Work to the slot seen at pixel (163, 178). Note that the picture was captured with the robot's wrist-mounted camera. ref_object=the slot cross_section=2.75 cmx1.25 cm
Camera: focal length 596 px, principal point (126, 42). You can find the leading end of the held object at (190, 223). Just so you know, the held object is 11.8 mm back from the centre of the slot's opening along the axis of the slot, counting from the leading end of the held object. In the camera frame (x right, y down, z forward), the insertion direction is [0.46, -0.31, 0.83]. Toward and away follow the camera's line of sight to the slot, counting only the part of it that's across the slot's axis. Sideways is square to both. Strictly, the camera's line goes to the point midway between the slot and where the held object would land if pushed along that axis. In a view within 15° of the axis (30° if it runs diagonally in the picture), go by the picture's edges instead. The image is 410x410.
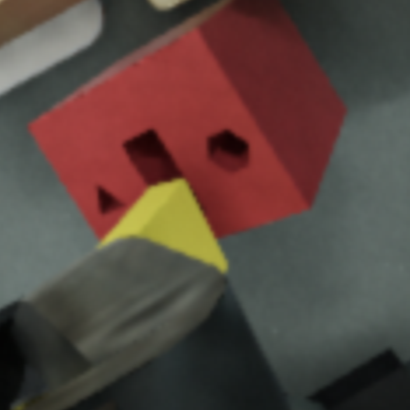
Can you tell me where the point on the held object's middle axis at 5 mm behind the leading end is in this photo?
(182, 235)
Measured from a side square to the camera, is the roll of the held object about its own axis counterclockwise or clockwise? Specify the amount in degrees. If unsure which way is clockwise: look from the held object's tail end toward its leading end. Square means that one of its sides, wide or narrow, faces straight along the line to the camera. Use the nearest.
34 degrees clockwise
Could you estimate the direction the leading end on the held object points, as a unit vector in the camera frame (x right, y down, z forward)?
[0.48, -0.30, 0.82]
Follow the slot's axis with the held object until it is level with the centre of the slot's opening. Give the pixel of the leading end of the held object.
(207, 198)
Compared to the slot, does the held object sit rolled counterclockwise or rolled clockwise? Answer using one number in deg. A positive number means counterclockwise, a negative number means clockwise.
-7
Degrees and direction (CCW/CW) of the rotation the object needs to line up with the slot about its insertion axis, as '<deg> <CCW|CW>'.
7 CCW
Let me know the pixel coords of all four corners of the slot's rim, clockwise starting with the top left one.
(120, 143), (153, 127), (208, 214), (172, 227)
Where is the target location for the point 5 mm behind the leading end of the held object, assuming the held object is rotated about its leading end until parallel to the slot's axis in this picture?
(183, 235)
